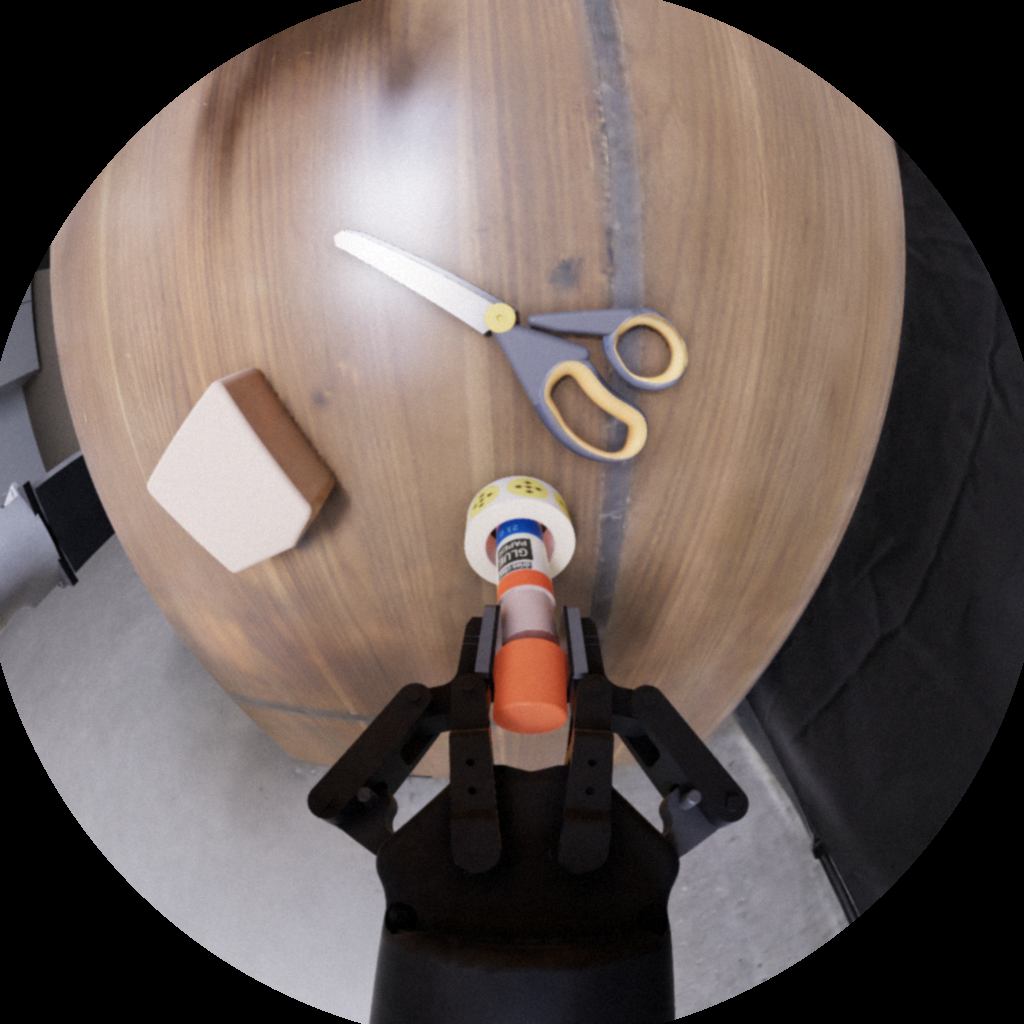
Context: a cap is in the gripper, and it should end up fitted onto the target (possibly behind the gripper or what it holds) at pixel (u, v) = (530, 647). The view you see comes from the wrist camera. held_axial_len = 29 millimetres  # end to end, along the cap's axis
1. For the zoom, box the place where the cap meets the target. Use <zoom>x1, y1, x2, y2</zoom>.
<zoom>430, 580, 600, 750</zoom>
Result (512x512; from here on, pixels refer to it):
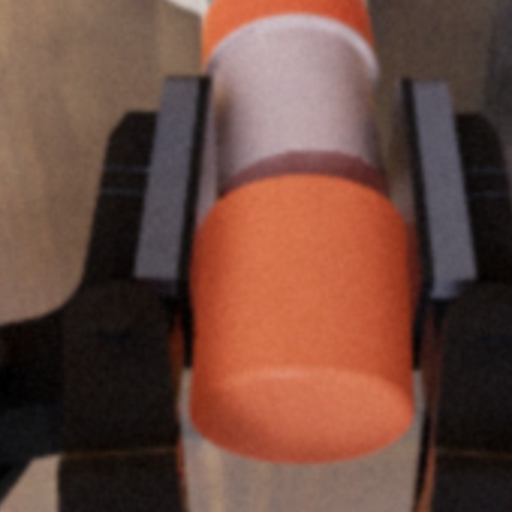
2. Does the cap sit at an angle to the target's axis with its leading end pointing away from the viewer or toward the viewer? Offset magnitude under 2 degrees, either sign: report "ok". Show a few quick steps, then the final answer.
Leading end at (303, 235)
20 mm back along its center line: (302, 364)
If it were straight, that would be at (316, 363)
The difference has a component of 0.0 px away from the viewer
At about 3.79 px/mm, that's 0.0 / 3.79 = 0.0 mm
Its rear end leans asin(0.0 / 20) = 0° that way
=> ok
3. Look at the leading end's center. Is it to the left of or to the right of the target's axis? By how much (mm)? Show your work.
Leading end at (303, 235), target at (303, 203)
Gap along the axis ≈ 6.8 mm
Pushed straight on, it lands at (299, 196)
Its miss has a component of 3.0 px to the left
Scale that way ≈ 7.24 px/mm
Offset = 3.0 / 7.24 = 0.4 mm
=> left, 0.4 mm
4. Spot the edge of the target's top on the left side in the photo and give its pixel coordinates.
(217, 211)
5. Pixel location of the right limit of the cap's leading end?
(404, 230)
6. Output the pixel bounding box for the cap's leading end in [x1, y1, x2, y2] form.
[202, 174, 404, 288]
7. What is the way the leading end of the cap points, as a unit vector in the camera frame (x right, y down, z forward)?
[0.04, -0.53, 0.85]
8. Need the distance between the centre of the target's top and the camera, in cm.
15.7 cm
